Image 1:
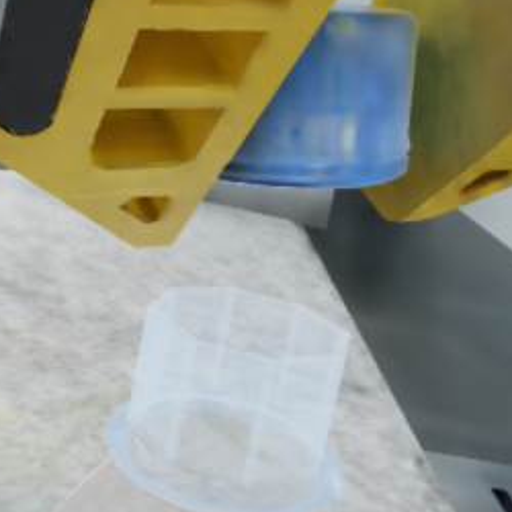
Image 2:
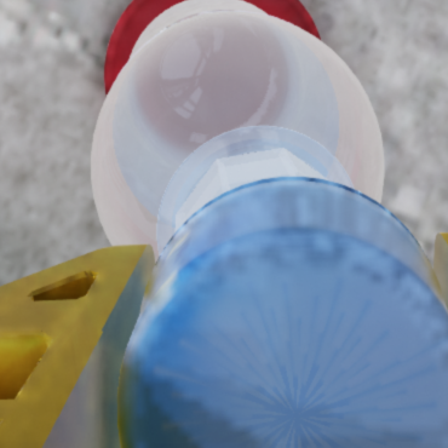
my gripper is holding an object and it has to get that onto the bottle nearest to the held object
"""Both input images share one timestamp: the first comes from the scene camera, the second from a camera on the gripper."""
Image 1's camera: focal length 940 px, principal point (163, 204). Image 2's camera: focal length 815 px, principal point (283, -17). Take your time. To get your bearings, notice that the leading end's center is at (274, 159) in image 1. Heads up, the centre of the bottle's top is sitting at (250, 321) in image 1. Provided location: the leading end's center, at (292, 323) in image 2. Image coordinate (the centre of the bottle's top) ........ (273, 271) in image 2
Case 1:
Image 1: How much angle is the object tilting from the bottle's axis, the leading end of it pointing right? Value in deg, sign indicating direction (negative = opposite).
6
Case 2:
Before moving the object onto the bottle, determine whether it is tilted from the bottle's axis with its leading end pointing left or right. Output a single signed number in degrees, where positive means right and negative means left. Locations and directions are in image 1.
6
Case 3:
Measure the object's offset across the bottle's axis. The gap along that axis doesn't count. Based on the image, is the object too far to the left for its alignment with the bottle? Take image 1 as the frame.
Yes
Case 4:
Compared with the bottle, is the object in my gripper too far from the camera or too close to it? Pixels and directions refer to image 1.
It's too far from the camera.
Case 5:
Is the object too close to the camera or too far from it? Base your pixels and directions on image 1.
Too far
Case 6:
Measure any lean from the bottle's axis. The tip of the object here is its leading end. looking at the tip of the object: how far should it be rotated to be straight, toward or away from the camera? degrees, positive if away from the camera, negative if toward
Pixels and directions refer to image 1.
-3°
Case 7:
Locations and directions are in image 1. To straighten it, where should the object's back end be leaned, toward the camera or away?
It should be leaned away from the camera.
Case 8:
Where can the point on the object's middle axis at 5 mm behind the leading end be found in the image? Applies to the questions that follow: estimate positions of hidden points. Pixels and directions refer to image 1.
(277, 119)
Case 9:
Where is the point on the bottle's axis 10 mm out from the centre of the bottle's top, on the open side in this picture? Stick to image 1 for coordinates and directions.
(265, 246)
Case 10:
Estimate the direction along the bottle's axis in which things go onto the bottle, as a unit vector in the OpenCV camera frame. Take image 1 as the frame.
[-0.17, 0.96, 0.22]
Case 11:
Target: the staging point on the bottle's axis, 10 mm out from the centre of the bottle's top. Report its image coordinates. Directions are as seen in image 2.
(282, 301)
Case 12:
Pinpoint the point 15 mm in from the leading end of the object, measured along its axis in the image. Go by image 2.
(295, 392)
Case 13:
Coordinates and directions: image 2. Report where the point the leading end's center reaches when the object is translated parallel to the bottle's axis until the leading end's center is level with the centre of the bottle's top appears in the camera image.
(271, 257)
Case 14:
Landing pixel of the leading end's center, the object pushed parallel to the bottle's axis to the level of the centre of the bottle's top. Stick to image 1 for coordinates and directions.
(242, 316)
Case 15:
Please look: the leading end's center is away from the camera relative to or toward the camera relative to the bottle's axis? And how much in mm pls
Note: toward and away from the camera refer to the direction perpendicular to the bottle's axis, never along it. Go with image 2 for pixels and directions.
toward, 2 mm
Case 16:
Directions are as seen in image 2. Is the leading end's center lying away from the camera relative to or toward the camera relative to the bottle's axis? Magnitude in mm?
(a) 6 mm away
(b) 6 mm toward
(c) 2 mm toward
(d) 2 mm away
c
